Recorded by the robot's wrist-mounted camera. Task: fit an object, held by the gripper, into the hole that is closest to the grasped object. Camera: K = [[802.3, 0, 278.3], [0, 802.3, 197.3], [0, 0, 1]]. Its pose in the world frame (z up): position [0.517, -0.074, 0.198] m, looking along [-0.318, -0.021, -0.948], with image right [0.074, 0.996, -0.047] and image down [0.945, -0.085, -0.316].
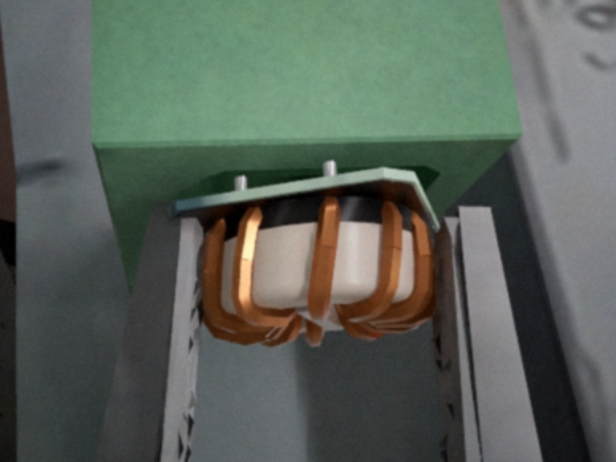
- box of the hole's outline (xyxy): [194, 164, 448, 242]

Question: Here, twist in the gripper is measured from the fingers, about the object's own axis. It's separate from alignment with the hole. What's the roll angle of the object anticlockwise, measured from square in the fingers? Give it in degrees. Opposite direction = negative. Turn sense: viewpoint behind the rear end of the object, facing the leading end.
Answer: 16
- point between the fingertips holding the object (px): (318, 237)
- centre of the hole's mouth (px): (307, 207)

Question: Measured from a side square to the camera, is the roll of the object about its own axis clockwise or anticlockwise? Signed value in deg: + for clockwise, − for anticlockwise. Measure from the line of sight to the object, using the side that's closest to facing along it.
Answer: -14

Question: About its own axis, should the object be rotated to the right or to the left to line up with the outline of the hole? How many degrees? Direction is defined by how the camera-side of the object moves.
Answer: 25° right

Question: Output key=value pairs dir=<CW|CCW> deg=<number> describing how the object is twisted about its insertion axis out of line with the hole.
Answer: dir=CCW deg=25
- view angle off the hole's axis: 72°

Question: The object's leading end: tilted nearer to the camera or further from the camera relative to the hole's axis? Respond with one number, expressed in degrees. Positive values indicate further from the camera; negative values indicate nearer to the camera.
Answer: 0
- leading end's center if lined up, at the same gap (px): (308, 219)

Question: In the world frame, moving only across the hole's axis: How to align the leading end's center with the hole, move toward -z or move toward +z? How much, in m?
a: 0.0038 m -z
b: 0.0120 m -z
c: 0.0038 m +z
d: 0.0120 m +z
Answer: b

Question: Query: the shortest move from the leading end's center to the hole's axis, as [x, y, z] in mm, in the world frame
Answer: [0.0, -0.4, -12.0]

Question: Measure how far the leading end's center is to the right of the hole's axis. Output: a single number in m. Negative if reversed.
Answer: 0.0006
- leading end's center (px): (310, 197)

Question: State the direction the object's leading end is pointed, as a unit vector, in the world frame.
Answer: [-1.00, 0.02, 0.00]
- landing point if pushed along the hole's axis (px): (308, 184)

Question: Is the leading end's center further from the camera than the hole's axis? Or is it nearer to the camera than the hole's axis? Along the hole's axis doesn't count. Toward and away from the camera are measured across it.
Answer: nearer

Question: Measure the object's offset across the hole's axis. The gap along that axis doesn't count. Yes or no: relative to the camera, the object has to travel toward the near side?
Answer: No
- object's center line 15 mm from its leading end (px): (317, 292)
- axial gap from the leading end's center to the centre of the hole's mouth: 0.0021 m
